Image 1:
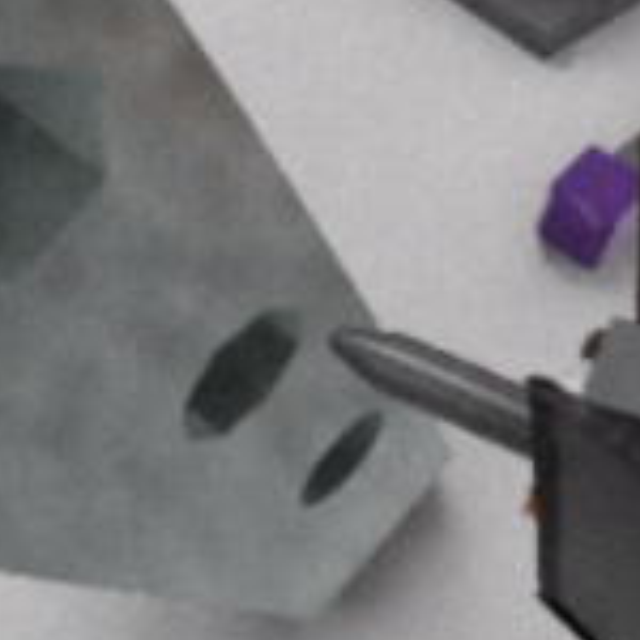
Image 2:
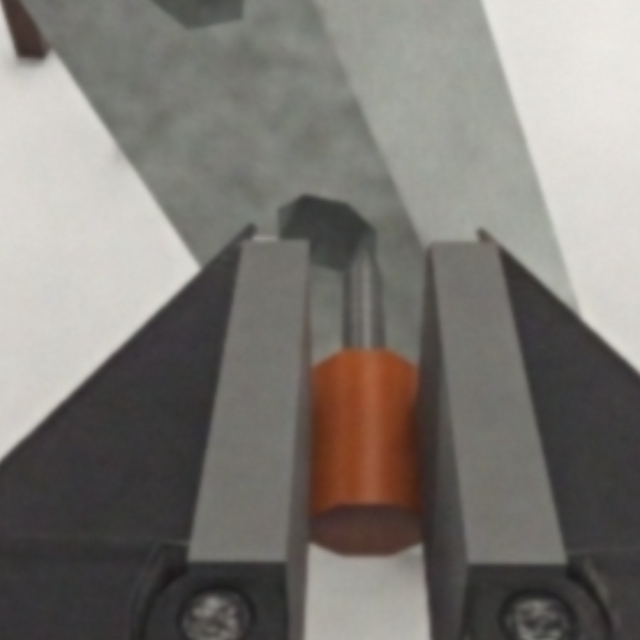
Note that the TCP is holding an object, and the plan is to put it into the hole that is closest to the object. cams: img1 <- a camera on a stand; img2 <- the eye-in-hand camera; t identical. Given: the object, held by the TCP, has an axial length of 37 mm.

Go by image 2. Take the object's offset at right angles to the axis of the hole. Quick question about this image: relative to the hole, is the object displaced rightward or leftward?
It's displaced rightward.

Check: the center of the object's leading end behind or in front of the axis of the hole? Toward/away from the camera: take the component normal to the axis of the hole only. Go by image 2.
In front

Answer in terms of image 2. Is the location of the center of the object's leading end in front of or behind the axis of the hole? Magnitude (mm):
In front, 5 mm

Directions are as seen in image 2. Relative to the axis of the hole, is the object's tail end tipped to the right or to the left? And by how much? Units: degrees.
Right, 16 deg

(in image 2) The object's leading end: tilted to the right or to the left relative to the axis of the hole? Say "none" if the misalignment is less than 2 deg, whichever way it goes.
Left
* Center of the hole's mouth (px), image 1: (244, 376)
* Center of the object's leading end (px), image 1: (332, 337)
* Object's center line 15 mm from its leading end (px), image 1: (506, 414)
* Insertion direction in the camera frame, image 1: [-0.68, -0.61, 0.41]
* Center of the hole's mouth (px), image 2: (326, 234)
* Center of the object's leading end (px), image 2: (362, 249)
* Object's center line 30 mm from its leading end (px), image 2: (365, 468)
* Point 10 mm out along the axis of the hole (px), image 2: (302, 292)
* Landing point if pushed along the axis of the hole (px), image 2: (372, 225)
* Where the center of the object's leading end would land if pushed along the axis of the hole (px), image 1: (294, 307)

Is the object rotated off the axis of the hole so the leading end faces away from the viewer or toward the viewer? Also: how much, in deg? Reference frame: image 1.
Toward, 8 deg

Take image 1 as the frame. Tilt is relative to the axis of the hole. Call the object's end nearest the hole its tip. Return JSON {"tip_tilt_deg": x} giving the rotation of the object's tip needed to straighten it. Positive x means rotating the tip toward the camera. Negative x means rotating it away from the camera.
{"tip_tilt_deg": -8}
